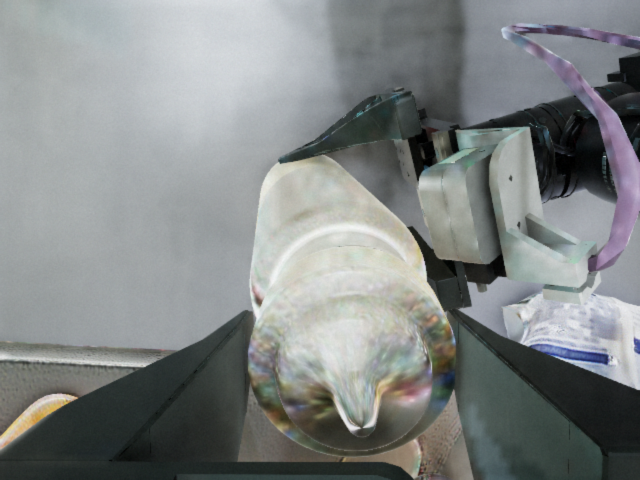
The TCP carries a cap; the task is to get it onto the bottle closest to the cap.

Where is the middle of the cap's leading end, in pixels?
[349, 335]
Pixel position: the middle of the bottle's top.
[350, 315]
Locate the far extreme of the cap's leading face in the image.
[376, 413]
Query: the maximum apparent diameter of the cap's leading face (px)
187 px
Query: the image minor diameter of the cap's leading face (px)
171 px
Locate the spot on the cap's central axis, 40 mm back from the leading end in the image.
[354, 411]
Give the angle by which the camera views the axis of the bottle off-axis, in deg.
26.8 deg
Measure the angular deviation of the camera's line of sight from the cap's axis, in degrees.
25.9 deg
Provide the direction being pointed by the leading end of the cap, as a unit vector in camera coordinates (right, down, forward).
[0.03, -0.25, 0.97]
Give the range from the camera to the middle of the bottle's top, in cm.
16.7 cm
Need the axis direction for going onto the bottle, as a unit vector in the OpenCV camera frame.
[-0.10, -0.28, 0.96]
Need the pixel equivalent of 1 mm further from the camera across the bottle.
2.6
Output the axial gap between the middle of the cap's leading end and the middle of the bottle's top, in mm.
14.2 mm
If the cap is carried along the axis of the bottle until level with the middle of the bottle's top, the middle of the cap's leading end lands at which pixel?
[343, 316]
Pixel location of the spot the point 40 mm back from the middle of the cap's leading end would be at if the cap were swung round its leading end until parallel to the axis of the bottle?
[376, 414]
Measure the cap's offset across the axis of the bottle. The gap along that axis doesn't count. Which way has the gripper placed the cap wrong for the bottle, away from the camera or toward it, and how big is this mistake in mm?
Toward the camera, 0.8 mm.
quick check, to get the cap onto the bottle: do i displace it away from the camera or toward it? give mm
away from the camera, 0.8 mm
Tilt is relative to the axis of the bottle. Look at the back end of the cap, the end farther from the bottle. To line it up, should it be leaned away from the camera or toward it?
Away
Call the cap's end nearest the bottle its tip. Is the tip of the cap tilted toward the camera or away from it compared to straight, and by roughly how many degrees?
Away from the camera, 3.9°
